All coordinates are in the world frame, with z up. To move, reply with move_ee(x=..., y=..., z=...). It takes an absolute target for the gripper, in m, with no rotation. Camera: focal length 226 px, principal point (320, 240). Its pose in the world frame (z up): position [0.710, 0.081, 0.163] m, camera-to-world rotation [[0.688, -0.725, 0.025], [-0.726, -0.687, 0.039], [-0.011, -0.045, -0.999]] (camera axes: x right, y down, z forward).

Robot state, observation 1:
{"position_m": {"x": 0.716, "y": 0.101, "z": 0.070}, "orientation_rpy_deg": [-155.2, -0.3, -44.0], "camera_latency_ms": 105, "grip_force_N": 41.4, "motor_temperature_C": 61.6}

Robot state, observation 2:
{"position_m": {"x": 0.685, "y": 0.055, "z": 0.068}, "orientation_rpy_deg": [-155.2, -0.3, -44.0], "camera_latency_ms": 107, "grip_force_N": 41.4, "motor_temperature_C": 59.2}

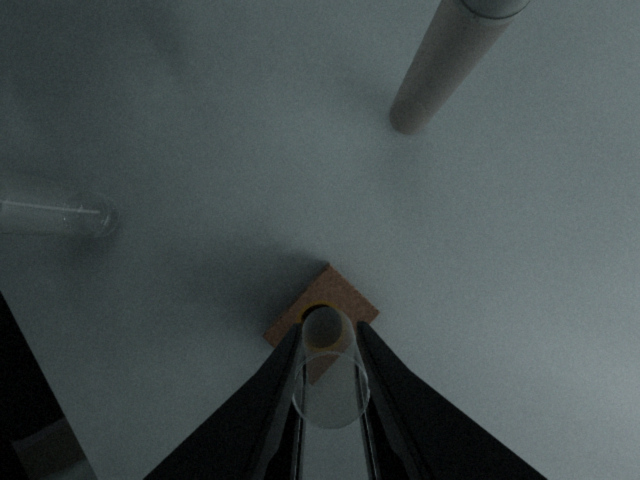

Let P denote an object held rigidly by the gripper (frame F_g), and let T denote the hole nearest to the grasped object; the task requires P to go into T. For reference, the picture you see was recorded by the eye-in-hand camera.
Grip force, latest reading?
41.4 N
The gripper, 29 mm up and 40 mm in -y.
move_ee(x=0.685, y=0.015, z=0.097)
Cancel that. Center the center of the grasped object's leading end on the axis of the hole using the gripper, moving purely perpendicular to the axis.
move_ee(x=0.679, y=0.054, z=0.068)
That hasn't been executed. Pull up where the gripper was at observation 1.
{"x": 0.716, "y": 0.101, "z": 0.070}
